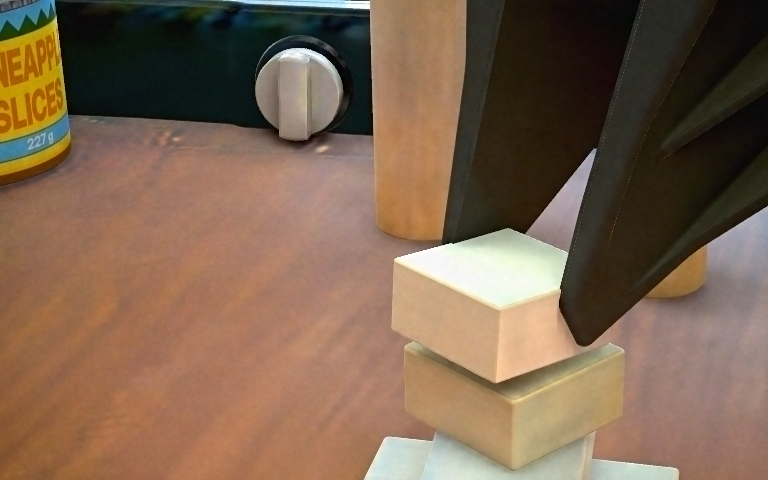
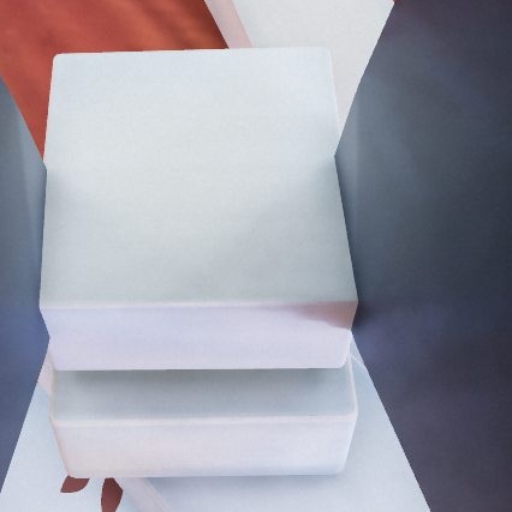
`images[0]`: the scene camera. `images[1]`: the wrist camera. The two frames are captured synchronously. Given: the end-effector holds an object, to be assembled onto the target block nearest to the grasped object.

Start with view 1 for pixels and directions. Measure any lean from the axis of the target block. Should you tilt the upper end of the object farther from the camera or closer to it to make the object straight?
closer
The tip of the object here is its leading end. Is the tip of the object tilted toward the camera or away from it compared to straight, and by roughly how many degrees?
Toward the camera, 3°
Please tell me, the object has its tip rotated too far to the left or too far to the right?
Too far to the left.
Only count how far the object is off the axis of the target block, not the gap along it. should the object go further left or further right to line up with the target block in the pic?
further right
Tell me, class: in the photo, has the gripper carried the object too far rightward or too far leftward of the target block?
It has carried it too far leftward.
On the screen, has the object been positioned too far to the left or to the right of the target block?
It has been positioned too far to the left.
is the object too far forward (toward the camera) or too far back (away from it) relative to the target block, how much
too far forward, 2.9 mm
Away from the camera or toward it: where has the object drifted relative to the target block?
Toward it
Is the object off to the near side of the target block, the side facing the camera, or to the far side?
near
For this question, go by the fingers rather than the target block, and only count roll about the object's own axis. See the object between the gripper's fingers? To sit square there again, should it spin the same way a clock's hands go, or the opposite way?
It should spin the opposite way to a clock's hands, by 2°.
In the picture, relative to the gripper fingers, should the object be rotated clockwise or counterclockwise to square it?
It should be rotated counterclockwise.
